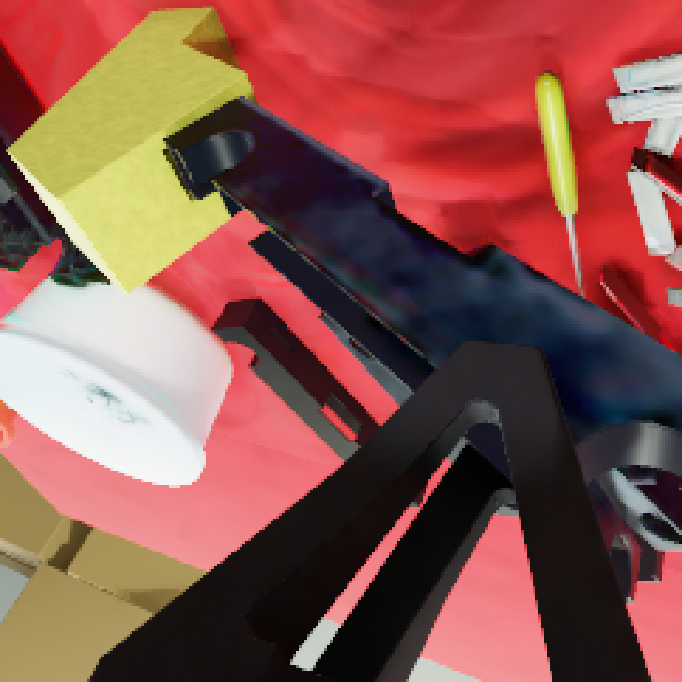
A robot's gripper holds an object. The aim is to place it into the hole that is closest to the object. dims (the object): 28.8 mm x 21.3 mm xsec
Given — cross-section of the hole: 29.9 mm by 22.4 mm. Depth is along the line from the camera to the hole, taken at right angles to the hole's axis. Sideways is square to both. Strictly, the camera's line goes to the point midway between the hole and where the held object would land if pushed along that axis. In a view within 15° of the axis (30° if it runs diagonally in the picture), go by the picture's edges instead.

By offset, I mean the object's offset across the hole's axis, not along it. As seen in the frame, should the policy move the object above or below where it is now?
Below
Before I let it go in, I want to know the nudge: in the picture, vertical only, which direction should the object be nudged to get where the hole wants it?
Down
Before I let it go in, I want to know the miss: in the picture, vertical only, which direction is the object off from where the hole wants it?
Up
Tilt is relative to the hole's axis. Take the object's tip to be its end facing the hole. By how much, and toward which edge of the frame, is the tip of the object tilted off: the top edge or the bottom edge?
3° toward the top edge
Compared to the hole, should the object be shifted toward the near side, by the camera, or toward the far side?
Toward the far side, 3.2 mm.
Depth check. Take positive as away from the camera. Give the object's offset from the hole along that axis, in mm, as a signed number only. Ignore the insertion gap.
-3.2
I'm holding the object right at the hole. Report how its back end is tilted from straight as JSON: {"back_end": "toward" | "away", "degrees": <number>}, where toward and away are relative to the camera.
{"back_end": "toward", "degrees": 4}
